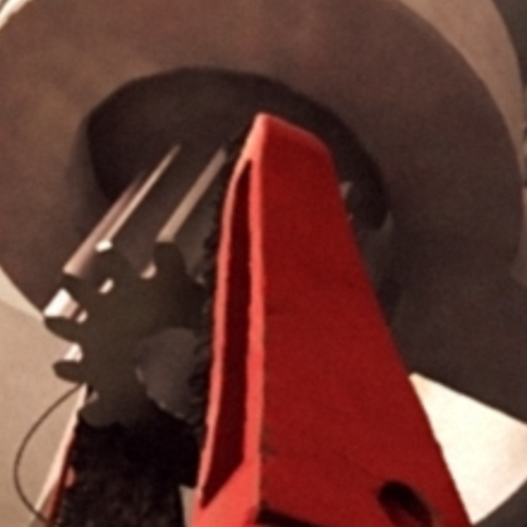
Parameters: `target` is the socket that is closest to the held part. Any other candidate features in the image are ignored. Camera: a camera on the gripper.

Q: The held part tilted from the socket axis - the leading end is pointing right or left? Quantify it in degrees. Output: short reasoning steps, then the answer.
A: Leading end at (256, 264)
10 mm back along its center line: (233, 306)
If it were straight, that would be at (243, 312)
The difference has a component of 11.5 px left
At about 7.35 px/mm, that's 11.5 / 7.35 = 1.6 mm
Its rear end leans asin(1.6 / 10) = 9° that way, so its leading end points right
Answer: 9° right
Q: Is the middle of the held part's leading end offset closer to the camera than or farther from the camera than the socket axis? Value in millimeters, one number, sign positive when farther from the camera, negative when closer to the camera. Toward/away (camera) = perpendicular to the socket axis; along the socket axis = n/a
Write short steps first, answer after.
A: Leading end at (256, 264), socket at (222, 211)
Gap along the axis ≈ 3.8 mm
Pushed straight in, it lands at (261, 248)
Its miss has a component of 23.2 px farther from the camera
Scale that way ≈ 5.25 px/mm
Offset = 23.2 / 5.25 = 4.4 mm
Answer: 4.4
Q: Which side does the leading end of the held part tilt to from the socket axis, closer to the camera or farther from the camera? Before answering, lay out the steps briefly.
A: If it were straight, the held part would be seen about 42° from end-on
It's seen about 40° from end-on
Its rear end leans 42 - 40 = 2° closer to the camera, so its leading end points farther from the camera
Answer: farther
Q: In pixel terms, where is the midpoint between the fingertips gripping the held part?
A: (220, 291)
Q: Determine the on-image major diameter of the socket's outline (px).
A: 331
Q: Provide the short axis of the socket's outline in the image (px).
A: 254
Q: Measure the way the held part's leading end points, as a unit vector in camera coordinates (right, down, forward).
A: [0.38, -0.56, 0.74]
